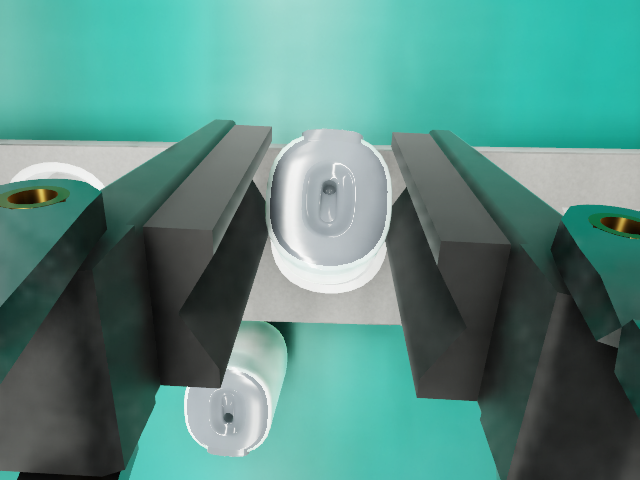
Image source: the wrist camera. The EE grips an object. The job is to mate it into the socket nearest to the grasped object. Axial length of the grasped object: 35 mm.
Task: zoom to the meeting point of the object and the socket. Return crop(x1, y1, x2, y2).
crop(230, 130, 500, 400)
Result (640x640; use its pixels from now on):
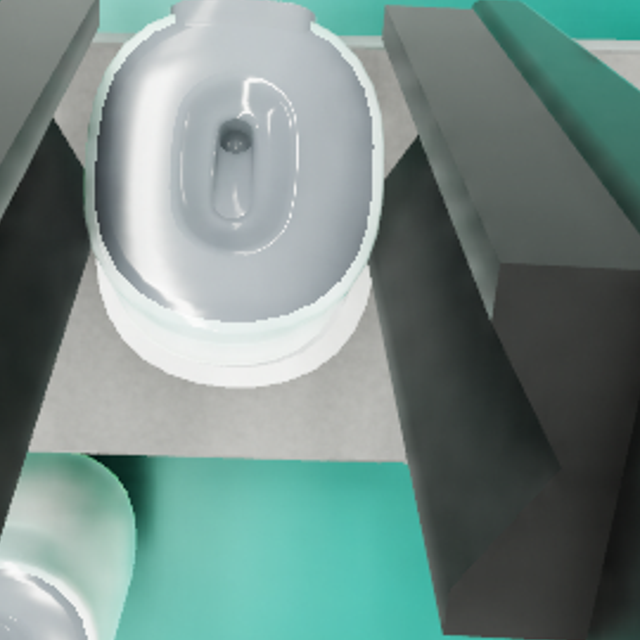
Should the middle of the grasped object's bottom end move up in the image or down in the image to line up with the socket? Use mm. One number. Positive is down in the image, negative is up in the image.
+2
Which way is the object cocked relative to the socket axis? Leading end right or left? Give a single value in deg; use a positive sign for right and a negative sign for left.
-2.4
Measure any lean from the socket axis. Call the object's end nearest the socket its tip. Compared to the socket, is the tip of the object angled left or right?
Left.
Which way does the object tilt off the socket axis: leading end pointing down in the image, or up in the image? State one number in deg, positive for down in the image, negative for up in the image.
+21.8
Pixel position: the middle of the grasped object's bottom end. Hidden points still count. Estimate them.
[230, 234]
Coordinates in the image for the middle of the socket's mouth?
[235, 241]
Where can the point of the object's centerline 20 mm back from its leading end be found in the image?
[232, 199]
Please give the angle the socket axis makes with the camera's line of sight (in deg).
12.4
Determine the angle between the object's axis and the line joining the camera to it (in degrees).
9.9
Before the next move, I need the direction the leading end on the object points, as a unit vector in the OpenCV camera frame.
[0.00, 0.15, 0.99]
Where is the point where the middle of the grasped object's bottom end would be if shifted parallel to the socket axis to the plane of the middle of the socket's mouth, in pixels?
[231, 224]
